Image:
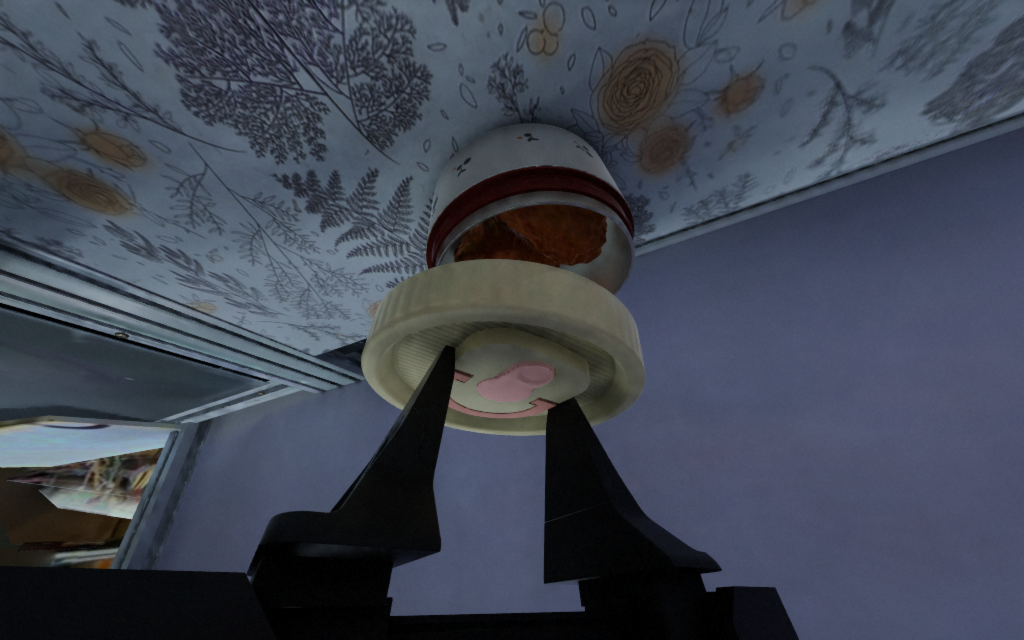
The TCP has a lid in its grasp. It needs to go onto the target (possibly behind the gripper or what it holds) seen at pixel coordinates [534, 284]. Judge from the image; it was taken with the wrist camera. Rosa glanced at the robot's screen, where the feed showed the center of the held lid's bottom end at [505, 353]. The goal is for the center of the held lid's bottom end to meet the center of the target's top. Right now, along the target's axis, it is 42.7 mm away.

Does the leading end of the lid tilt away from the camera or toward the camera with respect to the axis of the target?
away
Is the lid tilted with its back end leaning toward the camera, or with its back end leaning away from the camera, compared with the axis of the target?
toward
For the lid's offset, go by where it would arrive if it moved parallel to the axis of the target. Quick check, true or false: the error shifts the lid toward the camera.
True
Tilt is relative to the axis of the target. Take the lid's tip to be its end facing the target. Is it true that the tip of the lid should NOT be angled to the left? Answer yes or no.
no
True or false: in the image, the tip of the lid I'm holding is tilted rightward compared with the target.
True
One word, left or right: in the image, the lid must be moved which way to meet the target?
right
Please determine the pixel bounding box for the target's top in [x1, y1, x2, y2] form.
[434, 201, 635, 333]
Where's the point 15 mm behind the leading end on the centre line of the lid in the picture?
[503, 382]
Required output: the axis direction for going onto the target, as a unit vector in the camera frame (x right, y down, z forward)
[-0.11, -0.85, 0.52]
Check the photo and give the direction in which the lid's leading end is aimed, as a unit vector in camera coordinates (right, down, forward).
[0.05, -0.80, 0.60]
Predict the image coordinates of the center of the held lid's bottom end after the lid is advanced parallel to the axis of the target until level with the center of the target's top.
[497, 282]
